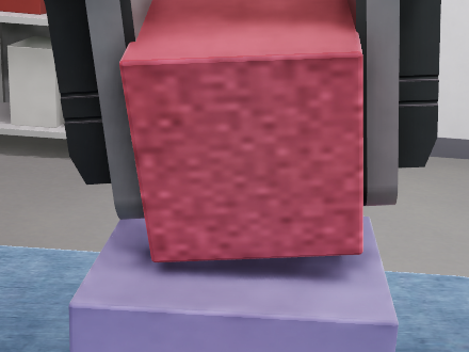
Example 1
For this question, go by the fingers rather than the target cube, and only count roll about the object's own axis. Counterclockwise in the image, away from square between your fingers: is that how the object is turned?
No
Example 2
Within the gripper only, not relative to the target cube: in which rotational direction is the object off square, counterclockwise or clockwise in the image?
Clockwise
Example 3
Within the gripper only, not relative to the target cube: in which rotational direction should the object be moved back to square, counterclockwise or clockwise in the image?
Counterclockwise
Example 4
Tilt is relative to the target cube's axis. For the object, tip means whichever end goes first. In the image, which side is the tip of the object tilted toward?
Right
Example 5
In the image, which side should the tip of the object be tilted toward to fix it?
Left
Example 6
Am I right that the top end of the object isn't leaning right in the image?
Yes
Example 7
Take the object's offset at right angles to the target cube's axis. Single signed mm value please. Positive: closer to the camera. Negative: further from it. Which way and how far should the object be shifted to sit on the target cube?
5
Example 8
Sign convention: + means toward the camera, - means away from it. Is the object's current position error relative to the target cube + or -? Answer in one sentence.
The error is -.
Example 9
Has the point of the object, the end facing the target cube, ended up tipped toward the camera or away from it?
Away from it
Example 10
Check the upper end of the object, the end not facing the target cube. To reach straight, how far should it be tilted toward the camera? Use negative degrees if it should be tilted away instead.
-12°
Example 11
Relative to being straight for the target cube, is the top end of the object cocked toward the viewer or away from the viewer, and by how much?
Toward the viewer, 12°
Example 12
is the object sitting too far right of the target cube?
yes
